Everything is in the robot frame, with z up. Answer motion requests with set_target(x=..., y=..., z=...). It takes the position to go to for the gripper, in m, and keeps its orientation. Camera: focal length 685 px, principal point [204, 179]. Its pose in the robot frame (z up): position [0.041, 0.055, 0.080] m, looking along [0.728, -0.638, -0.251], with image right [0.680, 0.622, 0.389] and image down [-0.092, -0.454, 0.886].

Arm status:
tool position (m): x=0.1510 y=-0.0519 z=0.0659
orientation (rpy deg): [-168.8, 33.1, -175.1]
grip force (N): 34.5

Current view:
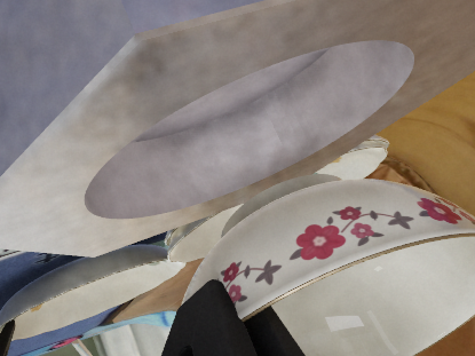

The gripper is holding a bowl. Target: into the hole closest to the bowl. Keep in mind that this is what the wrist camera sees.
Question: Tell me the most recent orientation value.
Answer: [-168.8, 33.1, -175.1]
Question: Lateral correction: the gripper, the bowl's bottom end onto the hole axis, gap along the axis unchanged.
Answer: set_target(x=0.1256, y=-0.0332, z=0.0659)
